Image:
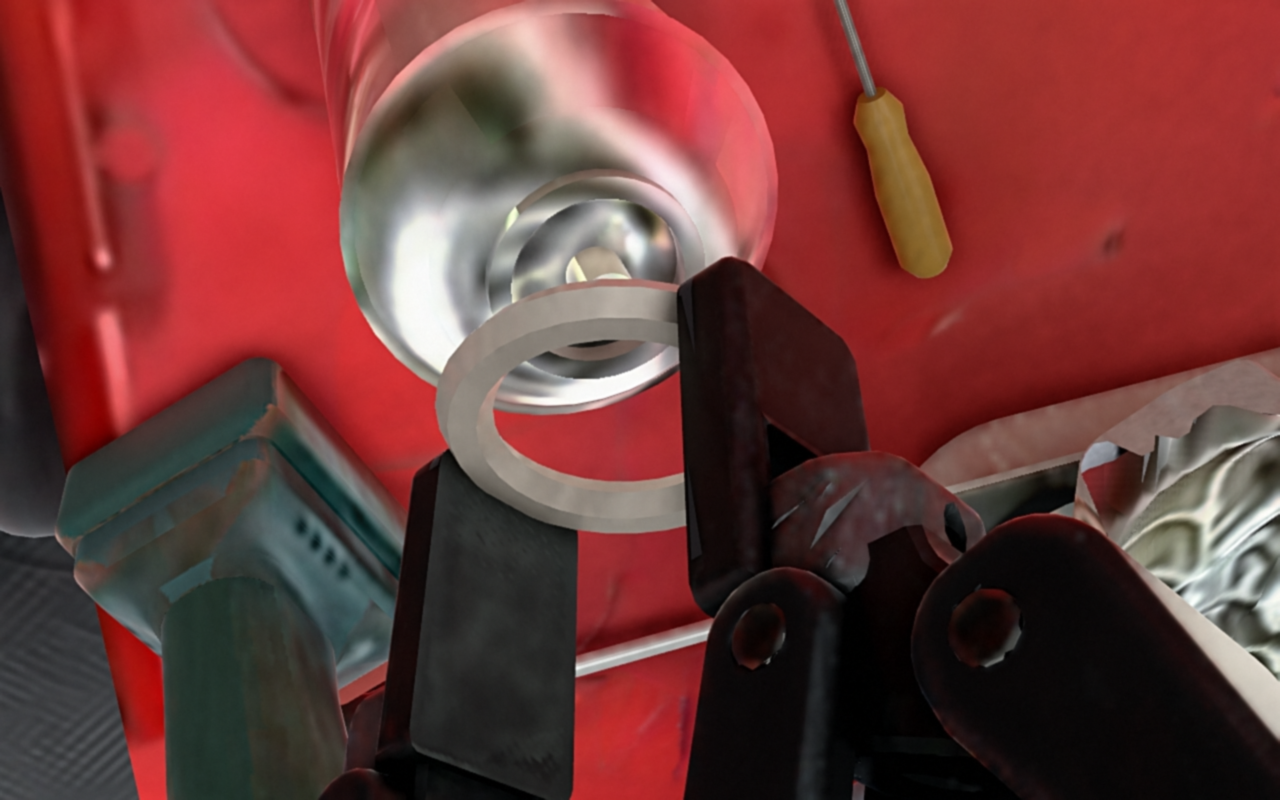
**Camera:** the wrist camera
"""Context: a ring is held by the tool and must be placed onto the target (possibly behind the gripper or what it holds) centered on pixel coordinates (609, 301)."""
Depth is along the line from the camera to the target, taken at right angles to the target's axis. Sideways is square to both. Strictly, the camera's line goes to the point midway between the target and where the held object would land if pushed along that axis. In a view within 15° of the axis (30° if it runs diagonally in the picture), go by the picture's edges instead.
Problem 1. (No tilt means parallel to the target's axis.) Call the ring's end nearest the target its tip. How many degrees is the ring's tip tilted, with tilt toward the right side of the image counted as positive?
20°

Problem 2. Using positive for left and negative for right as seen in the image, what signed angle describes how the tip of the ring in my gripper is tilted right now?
-20°

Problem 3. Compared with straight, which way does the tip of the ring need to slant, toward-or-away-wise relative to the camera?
Away from the camera

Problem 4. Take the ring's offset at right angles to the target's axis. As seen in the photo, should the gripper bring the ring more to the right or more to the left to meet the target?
It should bring it more to the right.

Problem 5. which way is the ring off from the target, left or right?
left

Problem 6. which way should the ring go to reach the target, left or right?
right
